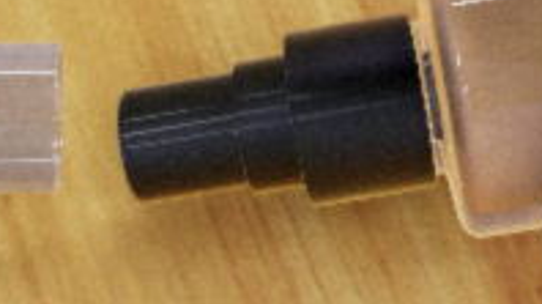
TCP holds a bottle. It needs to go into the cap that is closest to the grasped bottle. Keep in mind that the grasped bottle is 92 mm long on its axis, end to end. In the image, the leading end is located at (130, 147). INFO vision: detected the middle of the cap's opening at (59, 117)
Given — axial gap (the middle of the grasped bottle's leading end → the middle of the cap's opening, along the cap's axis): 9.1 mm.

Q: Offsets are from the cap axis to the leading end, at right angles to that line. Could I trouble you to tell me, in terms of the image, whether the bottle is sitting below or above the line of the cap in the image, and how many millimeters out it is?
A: Below, 4 mm
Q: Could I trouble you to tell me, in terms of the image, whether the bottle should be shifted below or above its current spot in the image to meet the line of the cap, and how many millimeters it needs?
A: Above, 4 mm
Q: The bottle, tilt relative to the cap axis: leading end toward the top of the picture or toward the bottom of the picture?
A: Down
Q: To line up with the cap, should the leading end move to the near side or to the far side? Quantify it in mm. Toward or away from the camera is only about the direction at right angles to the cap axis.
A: Unclear from this view: probably between 6 mm to the near side and 21 mm to the far side. I'd look again from closer, or from another side.
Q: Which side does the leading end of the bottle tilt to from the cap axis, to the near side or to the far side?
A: Far side
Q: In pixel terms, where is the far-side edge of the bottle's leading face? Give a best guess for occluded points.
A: (142, 144)
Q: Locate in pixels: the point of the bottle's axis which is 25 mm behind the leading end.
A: (324, 114)
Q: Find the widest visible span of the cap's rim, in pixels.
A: 137
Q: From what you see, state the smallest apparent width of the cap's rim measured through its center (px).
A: 8
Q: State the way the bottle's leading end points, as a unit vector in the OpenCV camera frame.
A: [-0.99, 0.17, 0.00]
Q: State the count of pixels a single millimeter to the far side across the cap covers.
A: 0.4
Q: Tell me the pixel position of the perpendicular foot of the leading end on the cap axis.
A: (131, 117)
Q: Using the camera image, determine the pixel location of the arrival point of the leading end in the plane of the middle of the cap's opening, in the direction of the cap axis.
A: (56, 147)
